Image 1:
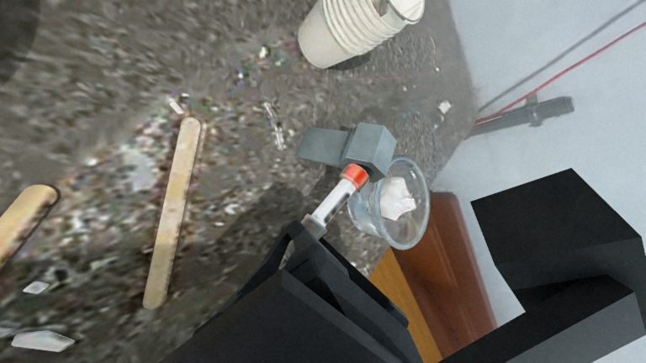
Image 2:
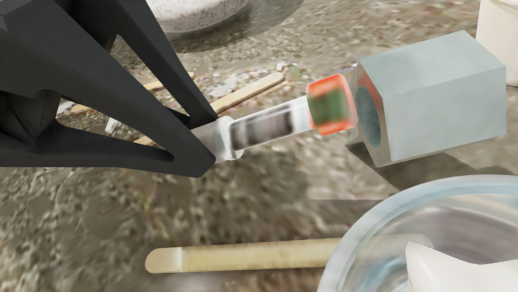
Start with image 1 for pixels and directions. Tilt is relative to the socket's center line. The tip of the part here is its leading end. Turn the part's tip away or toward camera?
away

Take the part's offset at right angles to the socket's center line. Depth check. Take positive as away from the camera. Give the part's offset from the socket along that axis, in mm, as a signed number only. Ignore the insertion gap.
-8

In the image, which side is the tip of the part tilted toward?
Right

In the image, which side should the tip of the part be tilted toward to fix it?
Left

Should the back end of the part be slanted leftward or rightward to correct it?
It should be slanted rightward.
